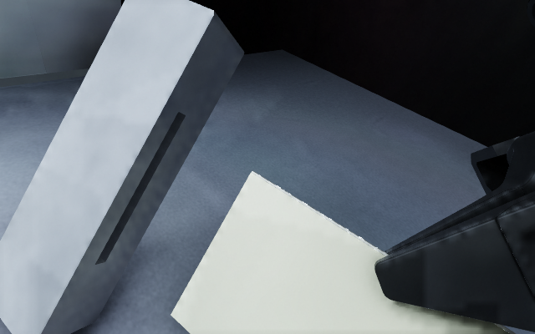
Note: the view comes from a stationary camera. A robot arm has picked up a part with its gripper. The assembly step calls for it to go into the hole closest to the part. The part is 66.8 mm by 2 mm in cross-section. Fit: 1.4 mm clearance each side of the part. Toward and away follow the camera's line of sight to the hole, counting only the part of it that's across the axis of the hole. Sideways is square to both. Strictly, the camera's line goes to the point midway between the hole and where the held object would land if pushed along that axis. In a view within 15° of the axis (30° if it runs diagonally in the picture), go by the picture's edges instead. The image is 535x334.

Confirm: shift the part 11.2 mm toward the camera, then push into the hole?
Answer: Yes. It's already straight, so go ahead.
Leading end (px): [211, 243]
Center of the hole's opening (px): [140, 190]
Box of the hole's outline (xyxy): [94, 111, 185, 264]
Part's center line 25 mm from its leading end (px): [262, 282]
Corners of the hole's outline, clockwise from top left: [178, 111], [185, 115], [105, 262], [94, 264]
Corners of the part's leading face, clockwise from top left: [251, 171], [253, 171], [173, 311], [170, 313]
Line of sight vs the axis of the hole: 53.9°
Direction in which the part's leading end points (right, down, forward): [-0.81, -0.49, 0.32]
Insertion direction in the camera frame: [-0.81, -0.49, 0.31]
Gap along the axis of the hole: 33.7 mm
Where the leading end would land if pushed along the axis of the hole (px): [153, 198]
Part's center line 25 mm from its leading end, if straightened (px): [262, 282]
